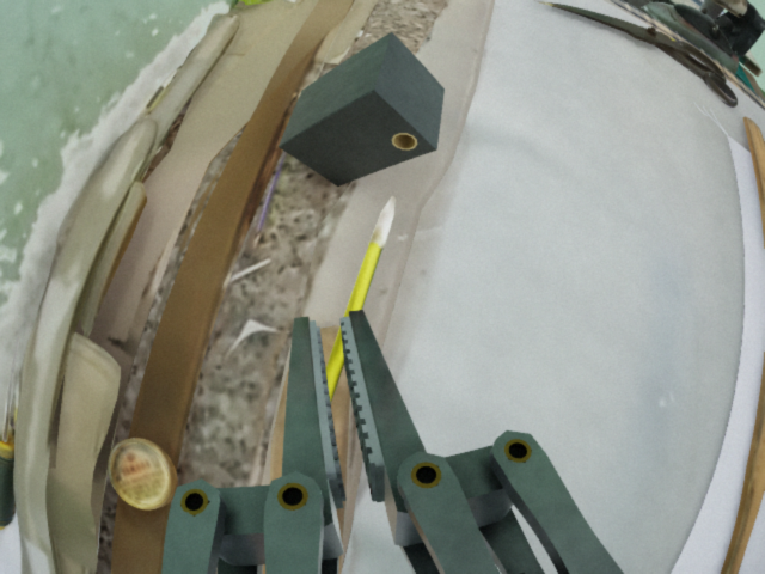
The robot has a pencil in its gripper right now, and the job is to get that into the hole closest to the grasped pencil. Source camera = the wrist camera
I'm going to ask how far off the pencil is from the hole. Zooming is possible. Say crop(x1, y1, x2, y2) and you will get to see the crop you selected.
crop(310, 100, 480, 270)
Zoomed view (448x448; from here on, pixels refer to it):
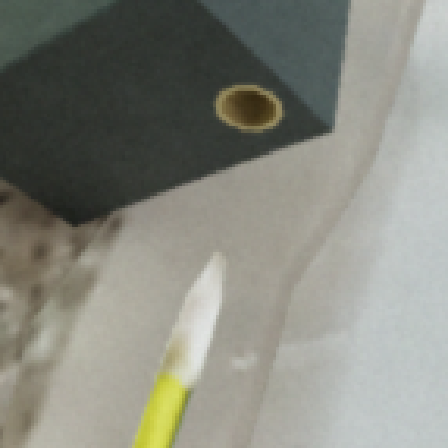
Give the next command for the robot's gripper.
Swing the pencil's back end 7° right, pivoting on its leading end. Move the pencil 5 mm towards the camera. Then push it straight in.
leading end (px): [219, 256]
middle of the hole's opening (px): [248, 108]
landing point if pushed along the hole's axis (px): [244, 126]
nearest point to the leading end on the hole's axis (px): [223, 240]
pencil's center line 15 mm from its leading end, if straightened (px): [203, 340]
